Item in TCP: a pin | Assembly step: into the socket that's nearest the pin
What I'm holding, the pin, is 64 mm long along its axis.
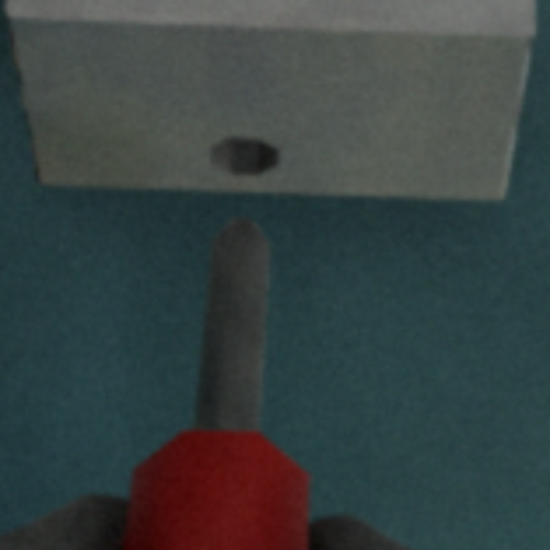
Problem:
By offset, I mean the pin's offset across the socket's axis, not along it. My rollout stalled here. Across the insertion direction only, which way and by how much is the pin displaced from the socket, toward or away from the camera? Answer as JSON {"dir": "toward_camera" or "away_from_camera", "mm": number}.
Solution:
{"dir": "toward_camera", "mm": 6.9}
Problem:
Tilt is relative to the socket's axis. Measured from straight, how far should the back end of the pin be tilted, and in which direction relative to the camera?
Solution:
29°, away from the camera
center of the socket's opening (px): [243, 156]
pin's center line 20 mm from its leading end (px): [232, 359]
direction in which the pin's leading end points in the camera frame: [-0.01, -0.61, 0.79]
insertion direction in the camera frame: [0.01, -0.92, 0.40]
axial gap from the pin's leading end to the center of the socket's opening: 11.4 mm
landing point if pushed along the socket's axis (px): [247, 116]
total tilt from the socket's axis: 29°
